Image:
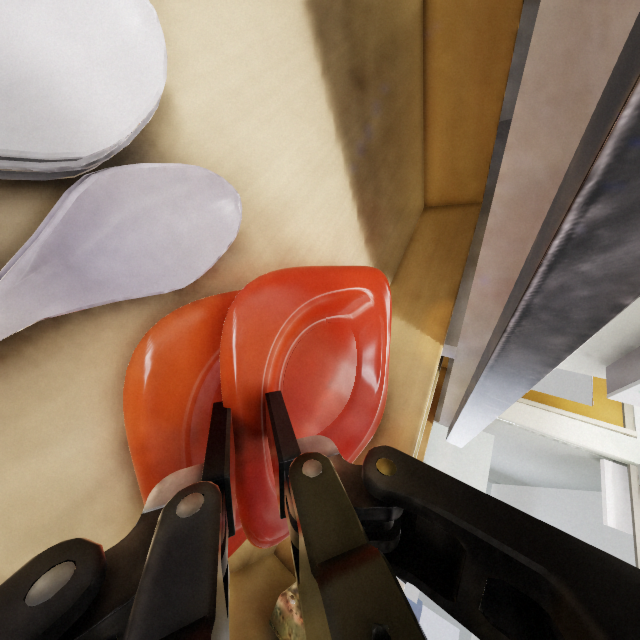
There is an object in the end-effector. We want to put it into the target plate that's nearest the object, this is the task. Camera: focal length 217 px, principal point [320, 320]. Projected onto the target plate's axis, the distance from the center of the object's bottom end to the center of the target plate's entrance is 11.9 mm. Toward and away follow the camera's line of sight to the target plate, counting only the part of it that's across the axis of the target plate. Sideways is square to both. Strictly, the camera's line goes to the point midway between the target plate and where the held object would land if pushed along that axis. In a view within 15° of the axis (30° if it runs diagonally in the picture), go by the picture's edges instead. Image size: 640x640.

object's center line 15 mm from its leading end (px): [343, 384]
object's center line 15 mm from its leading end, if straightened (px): [344, 385]
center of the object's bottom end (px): [325, 377]

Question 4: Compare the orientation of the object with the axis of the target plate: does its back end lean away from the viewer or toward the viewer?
toward
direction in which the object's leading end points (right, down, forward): [-0.76, -0.13, 0.64]
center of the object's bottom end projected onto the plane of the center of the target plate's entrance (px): [312, 371]
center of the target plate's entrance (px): [291, 404]
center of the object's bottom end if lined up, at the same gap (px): [305, 411]

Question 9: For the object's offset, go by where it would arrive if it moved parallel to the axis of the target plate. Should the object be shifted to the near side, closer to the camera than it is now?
Yes

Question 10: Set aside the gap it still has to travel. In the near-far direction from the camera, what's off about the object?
It's too far from the camera.
